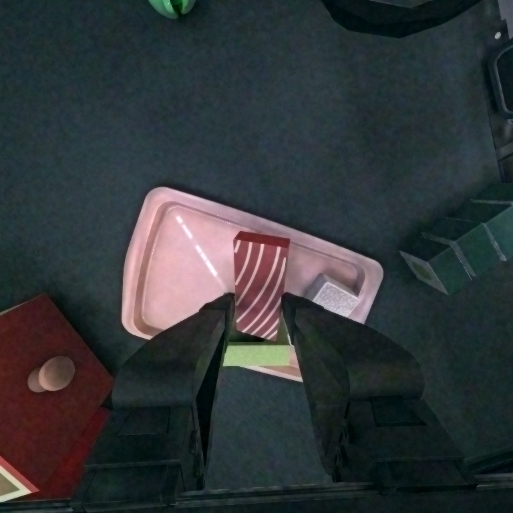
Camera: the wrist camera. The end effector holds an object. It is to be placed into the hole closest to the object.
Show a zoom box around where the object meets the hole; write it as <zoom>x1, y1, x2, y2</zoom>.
<zoom>170, 160, 380, 370</zoom>
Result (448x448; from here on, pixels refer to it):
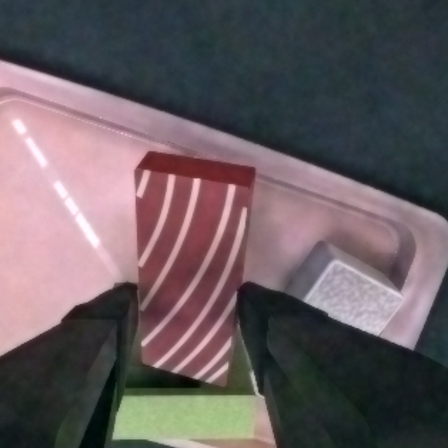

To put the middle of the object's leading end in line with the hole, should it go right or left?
left

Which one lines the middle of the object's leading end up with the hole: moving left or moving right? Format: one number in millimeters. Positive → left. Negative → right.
10.3

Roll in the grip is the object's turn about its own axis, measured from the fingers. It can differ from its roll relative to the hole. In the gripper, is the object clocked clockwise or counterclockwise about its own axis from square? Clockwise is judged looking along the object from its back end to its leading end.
clockwise

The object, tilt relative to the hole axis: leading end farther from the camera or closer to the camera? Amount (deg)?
farther, 17°

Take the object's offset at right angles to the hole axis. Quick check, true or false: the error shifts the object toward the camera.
False

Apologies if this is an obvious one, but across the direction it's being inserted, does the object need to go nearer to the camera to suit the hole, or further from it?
nearer

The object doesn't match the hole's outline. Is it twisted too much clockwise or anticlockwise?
clockwise

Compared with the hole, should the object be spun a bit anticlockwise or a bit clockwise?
anticlockwise

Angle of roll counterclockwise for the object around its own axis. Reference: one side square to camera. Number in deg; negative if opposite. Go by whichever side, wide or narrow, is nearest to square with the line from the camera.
-14
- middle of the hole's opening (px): (154, 376)
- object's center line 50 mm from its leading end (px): (192, 243)
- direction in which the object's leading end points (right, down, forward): [-0.02, 0.82, 0.57]
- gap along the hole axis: 3.3 mm
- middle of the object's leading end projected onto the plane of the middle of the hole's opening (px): (187, 372)
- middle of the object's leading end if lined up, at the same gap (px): (154, 368)
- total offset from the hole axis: 10.4 mm
